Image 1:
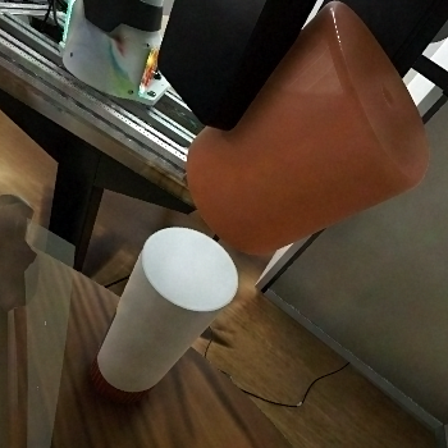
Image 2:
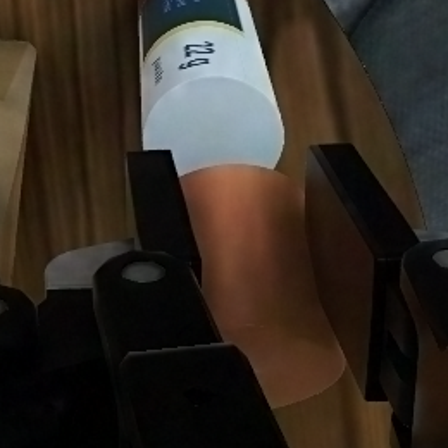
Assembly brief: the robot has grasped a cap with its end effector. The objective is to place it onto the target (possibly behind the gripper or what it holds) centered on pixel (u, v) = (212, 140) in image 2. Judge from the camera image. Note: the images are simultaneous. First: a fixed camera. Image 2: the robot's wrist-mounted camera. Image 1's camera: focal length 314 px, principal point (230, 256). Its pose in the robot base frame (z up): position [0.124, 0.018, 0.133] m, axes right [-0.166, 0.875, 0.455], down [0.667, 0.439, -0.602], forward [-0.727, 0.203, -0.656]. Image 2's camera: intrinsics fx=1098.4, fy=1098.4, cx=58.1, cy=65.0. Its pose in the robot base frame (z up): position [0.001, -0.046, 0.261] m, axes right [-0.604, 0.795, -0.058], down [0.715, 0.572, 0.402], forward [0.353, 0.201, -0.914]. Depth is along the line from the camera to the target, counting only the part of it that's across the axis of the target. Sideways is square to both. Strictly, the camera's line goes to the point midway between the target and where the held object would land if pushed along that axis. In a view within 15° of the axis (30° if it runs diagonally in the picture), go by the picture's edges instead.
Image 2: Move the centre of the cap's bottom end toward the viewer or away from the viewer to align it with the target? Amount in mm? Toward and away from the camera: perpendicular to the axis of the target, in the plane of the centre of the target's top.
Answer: Toward, 0.4 mm
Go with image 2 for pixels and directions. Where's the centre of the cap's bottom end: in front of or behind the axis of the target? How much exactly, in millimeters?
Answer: Behind, 0.4 mm
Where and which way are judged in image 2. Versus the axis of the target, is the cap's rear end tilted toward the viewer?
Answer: No
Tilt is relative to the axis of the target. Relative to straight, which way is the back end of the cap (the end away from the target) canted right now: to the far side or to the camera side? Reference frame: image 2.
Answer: Far side
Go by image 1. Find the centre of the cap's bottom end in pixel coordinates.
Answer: (243, 190)
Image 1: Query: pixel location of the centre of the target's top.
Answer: (193, 265)
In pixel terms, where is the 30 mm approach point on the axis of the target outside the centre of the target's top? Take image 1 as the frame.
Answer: (250, 177)
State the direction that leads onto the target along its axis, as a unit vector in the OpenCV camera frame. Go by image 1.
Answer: [-0.45, 0.60, 0.66]
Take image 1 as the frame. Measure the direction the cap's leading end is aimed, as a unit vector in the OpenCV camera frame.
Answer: [-0.63, 0.28, 0.72]
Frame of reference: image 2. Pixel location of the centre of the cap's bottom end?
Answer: (224, 215)
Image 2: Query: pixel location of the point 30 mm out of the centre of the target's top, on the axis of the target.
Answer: (225, 224)
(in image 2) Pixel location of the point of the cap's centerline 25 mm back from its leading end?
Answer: (246, 347)
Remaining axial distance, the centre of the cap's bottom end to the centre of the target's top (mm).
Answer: 26.7 mm
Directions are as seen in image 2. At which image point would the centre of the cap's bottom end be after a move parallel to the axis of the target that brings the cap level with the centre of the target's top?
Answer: (213, 141)
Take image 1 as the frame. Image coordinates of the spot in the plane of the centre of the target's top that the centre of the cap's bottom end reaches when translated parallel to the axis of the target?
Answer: (193, 266)
